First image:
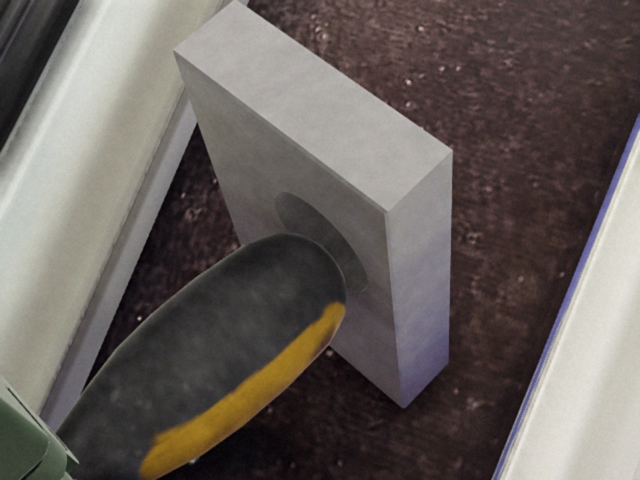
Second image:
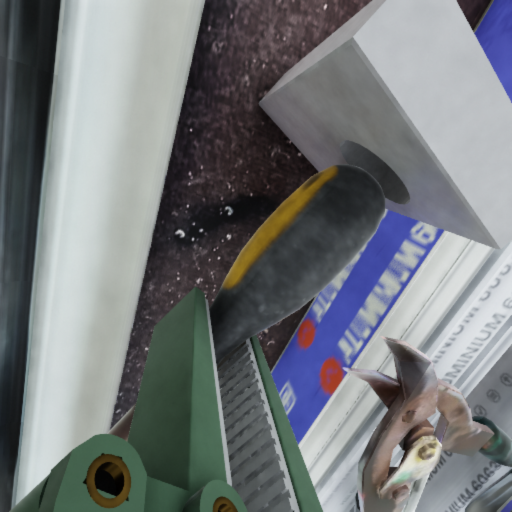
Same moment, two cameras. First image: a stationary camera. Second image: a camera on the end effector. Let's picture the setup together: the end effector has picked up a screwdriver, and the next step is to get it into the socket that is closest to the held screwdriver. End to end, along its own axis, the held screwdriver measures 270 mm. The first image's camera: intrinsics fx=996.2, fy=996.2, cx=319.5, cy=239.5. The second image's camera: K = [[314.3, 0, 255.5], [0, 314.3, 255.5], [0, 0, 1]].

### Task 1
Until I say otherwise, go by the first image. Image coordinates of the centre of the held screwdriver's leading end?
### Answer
[327, 260]
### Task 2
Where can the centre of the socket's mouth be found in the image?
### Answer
[320, 242]
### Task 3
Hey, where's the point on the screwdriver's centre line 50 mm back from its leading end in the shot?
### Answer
[163, 399]
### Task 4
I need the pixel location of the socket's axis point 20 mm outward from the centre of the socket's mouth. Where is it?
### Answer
[258, 300]
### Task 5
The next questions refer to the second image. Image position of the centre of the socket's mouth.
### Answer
[372, 173]
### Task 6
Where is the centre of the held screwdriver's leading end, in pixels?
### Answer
[368, 178]
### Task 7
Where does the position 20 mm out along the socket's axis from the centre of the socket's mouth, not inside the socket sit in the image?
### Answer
[330, 215]
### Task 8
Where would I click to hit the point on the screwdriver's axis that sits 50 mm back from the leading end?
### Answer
[272, 278]
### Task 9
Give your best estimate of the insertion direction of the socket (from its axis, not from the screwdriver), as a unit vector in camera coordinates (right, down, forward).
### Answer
[0.69, -0.71, -0.14]
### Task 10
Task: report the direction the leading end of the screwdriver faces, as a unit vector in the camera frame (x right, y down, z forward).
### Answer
[0.69, -0.72, -0.05]
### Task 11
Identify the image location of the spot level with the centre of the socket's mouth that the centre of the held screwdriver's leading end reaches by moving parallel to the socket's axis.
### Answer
[369, 176]
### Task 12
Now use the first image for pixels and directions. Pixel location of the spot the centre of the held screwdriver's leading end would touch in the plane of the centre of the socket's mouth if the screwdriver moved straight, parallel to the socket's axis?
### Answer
[329, 258]
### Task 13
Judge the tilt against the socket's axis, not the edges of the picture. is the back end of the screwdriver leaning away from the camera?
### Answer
no
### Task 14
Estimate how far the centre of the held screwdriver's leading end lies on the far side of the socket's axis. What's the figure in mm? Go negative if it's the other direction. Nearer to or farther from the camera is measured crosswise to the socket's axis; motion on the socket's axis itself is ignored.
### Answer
4
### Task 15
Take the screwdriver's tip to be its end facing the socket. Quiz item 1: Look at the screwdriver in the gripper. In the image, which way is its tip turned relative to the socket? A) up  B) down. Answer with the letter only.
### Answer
B
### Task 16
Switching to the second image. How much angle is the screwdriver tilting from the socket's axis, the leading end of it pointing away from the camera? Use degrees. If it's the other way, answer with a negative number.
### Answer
5
